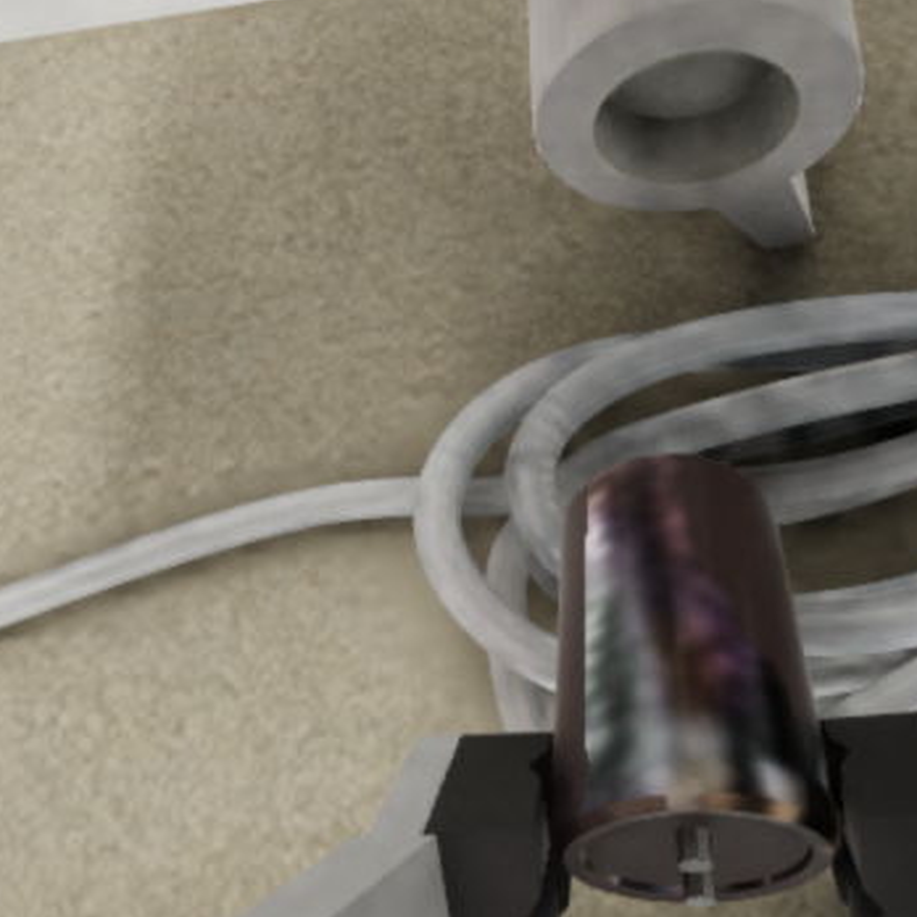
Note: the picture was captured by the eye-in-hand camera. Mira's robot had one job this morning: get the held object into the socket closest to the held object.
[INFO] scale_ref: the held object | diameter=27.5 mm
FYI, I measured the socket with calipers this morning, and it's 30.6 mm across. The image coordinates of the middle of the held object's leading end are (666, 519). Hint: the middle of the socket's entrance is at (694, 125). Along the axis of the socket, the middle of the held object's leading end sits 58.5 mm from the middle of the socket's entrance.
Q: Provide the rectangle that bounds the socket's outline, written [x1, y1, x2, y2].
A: [593, 50, 799, 184]

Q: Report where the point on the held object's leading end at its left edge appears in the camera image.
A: (565, 529)

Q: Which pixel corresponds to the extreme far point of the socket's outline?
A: (696, 182)

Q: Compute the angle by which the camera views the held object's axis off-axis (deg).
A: 51

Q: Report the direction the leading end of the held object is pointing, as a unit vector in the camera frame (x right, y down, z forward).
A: [0.02, -0.67, 0.74]

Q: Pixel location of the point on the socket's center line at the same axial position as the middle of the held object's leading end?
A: (737, 511)

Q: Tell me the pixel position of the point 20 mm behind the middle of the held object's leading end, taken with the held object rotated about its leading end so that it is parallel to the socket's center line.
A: (679, 680)

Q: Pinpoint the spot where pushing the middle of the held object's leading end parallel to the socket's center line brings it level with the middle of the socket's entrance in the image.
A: (635, 144)

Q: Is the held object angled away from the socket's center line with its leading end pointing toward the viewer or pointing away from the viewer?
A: Away

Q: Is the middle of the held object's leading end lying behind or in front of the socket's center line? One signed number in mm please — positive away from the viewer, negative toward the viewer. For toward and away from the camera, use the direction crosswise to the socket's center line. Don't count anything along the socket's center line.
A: 2.6

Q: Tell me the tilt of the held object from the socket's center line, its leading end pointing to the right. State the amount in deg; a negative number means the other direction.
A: -1

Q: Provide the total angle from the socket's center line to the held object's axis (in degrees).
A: 30
